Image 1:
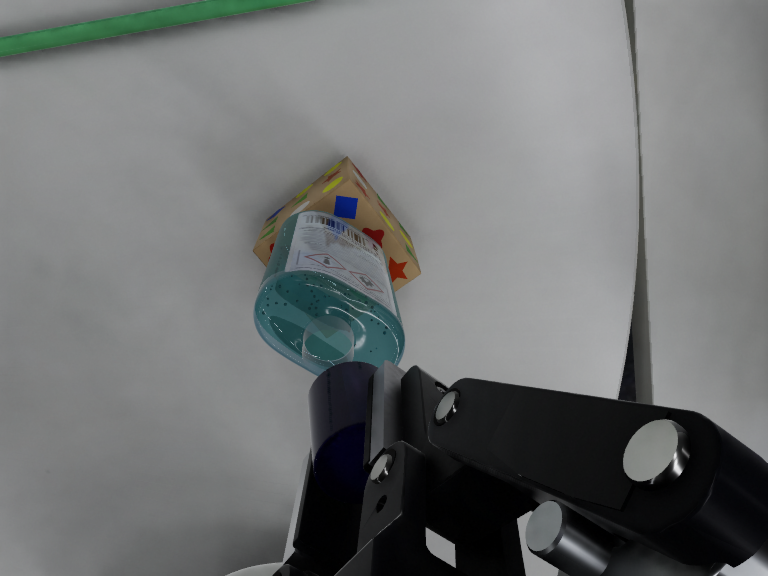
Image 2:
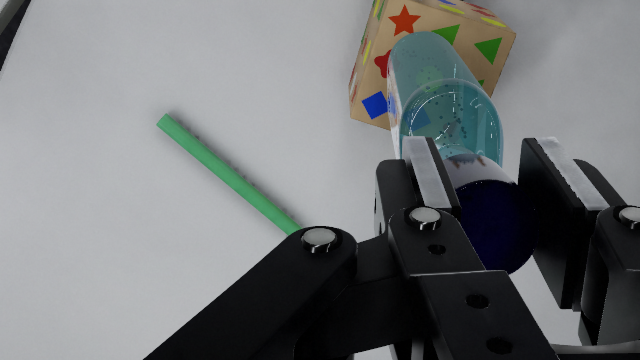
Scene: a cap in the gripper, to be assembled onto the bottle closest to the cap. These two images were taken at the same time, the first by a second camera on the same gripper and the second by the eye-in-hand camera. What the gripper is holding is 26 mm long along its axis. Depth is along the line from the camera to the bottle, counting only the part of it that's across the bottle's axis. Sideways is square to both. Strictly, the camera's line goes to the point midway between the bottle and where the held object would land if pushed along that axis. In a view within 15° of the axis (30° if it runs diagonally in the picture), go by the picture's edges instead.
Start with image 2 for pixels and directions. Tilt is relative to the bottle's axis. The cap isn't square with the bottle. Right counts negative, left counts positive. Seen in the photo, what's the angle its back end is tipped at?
-3.4°
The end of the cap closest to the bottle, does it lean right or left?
It leans left.
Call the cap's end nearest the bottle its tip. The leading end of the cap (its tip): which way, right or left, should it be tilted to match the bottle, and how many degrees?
Right, 3.4°
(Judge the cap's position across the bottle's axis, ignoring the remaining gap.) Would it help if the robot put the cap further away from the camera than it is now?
Yes
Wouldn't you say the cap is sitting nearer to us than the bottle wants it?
Yes
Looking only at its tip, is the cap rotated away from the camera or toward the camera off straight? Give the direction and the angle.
Away from the camera, 6.8°
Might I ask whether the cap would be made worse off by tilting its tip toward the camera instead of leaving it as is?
No
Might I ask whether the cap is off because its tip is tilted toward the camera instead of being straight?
No
